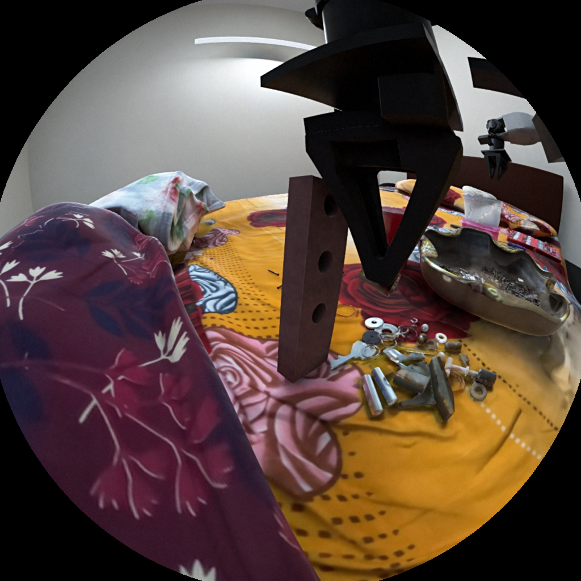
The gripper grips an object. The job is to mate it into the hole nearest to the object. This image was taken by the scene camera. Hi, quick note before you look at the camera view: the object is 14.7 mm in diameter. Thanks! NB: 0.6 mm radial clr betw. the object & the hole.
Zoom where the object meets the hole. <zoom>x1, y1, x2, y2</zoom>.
<zoom>290, 200, 410, 320</zoom>
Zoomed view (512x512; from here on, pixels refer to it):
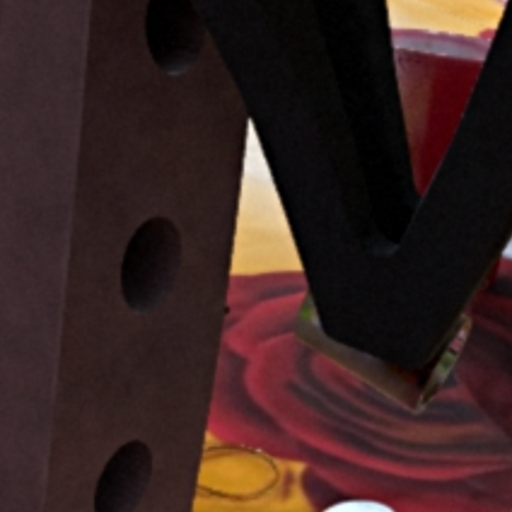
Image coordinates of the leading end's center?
(323, 294)
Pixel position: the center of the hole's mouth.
(152, 265)
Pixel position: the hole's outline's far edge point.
(178, 272)
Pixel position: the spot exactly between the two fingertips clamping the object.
(390, 328)
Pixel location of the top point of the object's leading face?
(347, 247)
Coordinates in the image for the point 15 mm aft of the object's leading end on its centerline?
(413, 348)
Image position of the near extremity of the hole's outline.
(123, 258)
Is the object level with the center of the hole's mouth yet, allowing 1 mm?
no
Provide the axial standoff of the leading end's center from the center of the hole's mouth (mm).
30.2 mm
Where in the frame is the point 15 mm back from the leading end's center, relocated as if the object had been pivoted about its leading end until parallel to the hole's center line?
(420, 322)
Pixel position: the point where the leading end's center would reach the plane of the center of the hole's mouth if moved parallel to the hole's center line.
(153, 249)
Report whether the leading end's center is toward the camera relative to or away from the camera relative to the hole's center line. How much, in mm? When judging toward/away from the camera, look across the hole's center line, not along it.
toward, 0.7 mm
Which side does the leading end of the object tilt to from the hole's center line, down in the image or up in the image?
up
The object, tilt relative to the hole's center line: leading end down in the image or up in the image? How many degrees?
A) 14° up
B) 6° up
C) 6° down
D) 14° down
A
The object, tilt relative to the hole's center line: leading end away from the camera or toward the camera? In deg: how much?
toward, 7°
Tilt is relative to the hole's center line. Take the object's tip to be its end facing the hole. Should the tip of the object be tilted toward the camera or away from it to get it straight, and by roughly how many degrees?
Away from the camera, 7°
